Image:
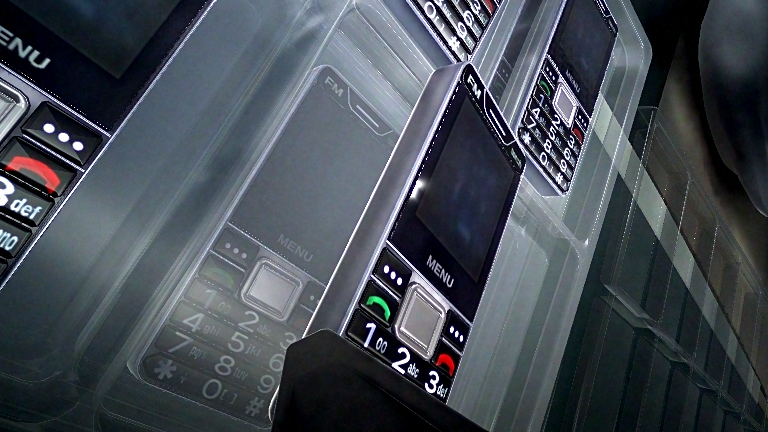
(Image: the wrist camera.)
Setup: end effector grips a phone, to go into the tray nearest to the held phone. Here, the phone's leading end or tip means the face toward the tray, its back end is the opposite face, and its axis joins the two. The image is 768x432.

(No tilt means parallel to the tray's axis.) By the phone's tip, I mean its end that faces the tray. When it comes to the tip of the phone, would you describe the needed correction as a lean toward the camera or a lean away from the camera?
Away
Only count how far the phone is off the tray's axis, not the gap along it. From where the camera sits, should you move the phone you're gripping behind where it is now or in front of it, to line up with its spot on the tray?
In front
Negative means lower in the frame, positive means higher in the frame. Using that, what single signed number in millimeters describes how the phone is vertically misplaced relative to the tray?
-1.1 mm
